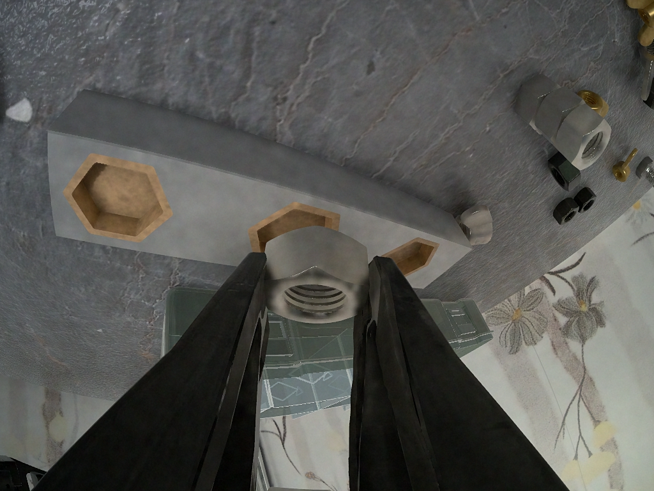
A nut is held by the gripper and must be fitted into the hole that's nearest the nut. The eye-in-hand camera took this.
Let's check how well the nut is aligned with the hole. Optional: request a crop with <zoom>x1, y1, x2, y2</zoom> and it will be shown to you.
<zoom>140, 20, 480, 360</zoom>
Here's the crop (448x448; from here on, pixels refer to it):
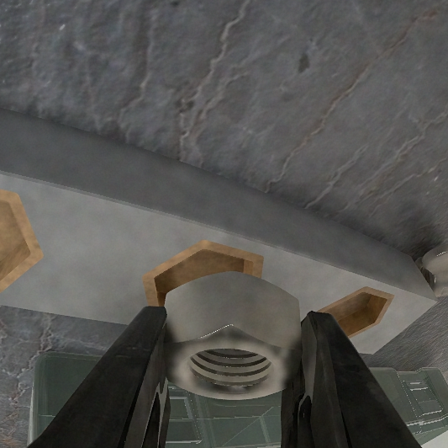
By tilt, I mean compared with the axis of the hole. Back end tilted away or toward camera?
toward
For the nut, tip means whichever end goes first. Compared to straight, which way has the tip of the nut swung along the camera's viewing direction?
Away from the camera
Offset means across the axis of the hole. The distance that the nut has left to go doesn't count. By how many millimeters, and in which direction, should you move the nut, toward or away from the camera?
17 mm away from the camera
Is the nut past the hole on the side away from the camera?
No
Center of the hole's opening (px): [204, 288]
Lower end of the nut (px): [232, 313]
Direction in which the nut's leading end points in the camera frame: [0.02, -0.79, 0.62]
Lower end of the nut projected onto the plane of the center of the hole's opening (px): [210, 236]
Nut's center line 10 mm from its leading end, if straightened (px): [245, 358]
